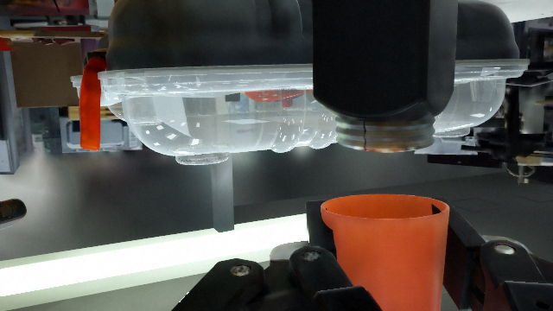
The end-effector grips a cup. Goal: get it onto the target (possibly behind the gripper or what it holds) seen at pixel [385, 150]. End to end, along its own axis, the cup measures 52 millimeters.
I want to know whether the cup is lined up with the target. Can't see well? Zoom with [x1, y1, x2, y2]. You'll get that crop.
[250, 61, 500, 311]
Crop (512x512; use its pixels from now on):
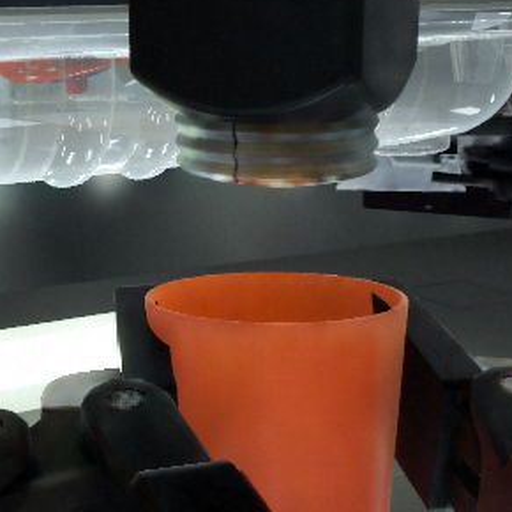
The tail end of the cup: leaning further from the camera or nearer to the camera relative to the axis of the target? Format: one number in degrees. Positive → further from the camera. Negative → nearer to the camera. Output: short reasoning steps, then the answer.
Leading end at [272, 292]
30 mm back along its center line: [278, 476]
If it were straight, that would be at [269, 470]
The difference has a component of 6.6 px nearer to the camera
At about 2.81 px/mm, that's 6.6 / 2.81 = 2.3 mm
Its tail end leans asin(2.3 / 30) = 4° that way, so its leading end points further from the camera
=> -4
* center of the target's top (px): [276, 183]
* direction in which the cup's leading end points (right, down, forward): [-0.05, -1.00, -0.08]
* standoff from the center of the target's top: 17.1 mm
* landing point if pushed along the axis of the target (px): [274, 185]
